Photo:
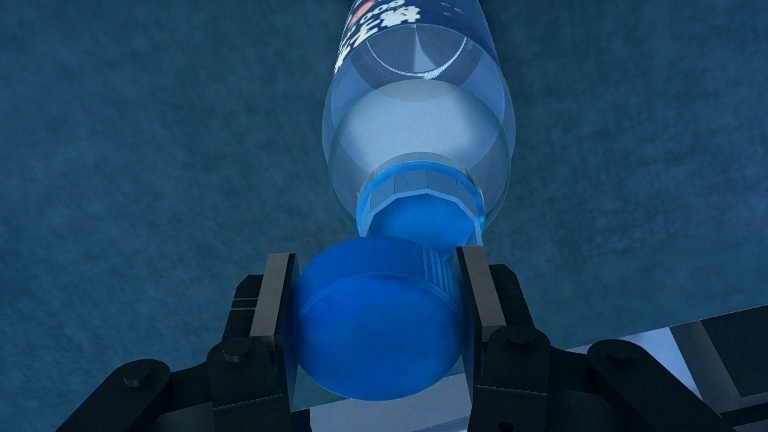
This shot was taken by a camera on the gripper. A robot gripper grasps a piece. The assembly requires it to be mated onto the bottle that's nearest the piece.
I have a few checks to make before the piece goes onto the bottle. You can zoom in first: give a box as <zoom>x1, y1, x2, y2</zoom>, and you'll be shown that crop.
<zoom>170, 42, 560, 432</zoom>
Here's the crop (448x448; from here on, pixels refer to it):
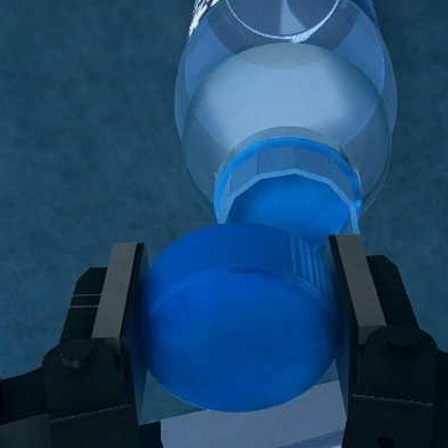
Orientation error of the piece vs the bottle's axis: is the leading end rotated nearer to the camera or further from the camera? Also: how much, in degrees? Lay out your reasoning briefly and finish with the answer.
If it were straight, the piece would be seen about 37° from end-on
It's seen about 42° from end-on
Its rear end leans 42 - 37 = 5° further from the camera, so its leading end points nearer to the camera
Answer: Nearer, 5°
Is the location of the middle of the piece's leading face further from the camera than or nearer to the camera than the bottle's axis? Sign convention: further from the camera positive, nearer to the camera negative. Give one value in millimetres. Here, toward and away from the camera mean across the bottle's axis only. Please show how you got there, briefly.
Leading end at (238, 297), bottle at (288, 230)
Gap along the axis ≈ 32.5 mm
Pushed straight on, it lands at (241, 216)
Its miss has a component of 14.4 px nearer to the camera
Scale that way ≈ 3.5 px/mm
Offset = 14.4 / 3.5 = 4.1 mm
Answer: -4.1
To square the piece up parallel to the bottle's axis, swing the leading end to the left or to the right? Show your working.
Leading end at (238, 297)
10 mm back along its center line: (239, 330)
If it were straight, that would be at (236, 327)
The difference has a component of 2.8 px to the right
At about 4.97 px/mm, that's 2.8 / 4.97 = 0.6 mm
Its rear end leans asin(0.6 / 10) = 3° that way, so its leading end points to the left
Answer: Right
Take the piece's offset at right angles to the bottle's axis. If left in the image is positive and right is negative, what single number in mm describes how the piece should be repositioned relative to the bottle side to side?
-11.4 mm
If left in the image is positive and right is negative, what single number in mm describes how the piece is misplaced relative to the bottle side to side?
+11.4 mm
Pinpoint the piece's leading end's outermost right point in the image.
(333, 293)
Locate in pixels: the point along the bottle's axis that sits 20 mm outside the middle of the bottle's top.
(290, 278)
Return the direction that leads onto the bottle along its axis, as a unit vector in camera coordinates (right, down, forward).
[0.02, -0.51, 0.86]
